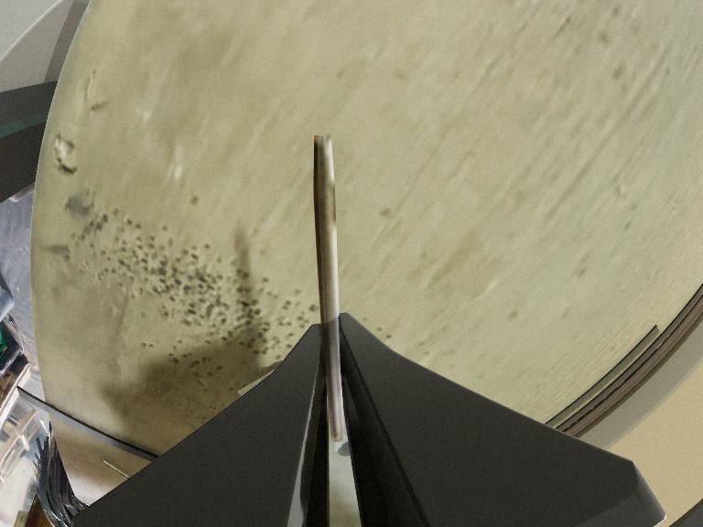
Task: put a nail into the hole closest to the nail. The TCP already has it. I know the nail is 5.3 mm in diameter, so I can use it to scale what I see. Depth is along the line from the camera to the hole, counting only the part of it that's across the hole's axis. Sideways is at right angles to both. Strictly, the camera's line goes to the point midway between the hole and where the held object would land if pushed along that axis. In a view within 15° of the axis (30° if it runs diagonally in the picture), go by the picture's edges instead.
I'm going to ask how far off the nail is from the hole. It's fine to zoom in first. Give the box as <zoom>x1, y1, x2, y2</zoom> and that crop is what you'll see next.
<zoom>260, 370, 400, 510</zoom>
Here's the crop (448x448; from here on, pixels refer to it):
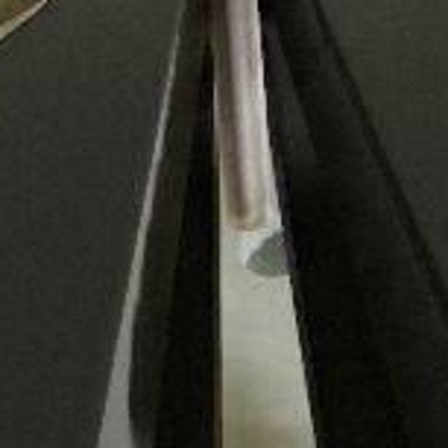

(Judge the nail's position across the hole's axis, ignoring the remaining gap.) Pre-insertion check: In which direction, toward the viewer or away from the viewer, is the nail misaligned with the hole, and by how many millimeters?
Toward the viewer, 3 mm

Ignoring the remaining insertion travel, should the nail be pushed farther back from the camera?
Yes.

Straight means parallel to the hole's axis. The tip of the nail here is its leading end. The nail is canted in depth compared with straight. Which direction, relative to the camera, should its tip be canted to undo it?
Away from the camera

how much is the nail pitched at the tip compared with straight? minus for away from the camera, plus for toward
+2.1°

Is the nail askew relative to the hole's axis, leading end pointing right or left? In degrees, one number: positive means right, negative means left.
-14.9
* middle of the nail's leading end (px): [248, 217]
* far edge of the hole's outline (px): [259, 216]
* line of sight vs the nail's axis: 35.8°
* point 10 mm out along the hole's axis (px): [254, 207]
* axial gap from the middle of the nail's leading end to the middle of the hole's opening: 14 mm
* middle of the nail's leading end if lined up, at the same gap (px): [245, 192]
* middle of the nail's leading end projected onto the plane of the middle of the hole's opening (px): [278, 267]
